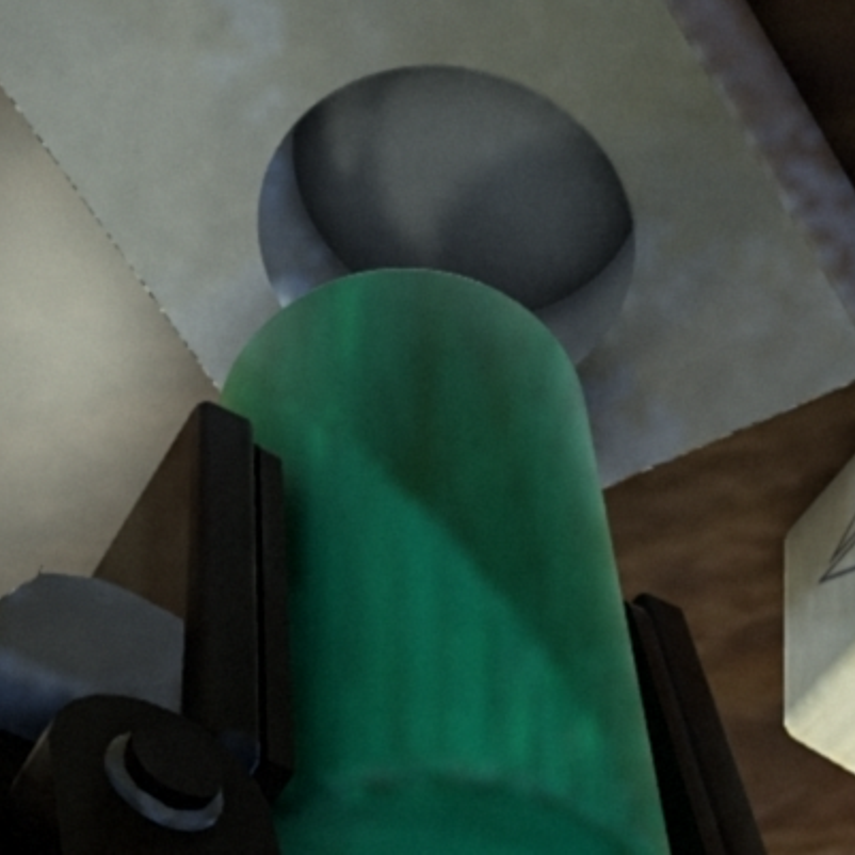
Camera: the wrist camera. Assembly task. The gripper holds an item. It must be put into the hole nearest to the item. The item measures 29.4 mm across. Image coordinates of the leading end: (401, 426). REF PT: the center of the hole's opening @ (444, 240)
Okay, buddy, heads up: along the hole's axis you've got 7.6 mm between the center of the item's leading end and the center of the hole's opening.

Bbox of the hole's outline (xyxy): [258, 64, 635, 403]
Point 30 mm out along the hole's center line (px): (383, 444)
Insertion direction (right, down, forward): [0.12, -0.44, 0.89]
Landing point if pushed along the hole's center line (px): (416, 377)
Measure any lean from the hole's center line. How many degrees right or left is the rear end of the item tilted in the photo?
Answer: 10° right.
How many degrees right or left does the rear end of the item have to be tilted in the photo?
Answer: 10° left.
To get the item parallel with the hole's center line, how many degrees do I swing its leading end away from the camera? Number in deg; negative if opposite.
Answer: -4
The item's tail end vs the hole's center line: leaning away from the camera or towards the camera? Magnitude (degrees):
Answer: 4 deg towards
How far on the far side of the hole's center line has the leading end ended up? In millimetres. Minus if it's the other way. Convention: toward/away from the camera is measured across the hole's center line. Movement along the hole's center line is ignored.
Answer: 13
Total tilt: 10 deg
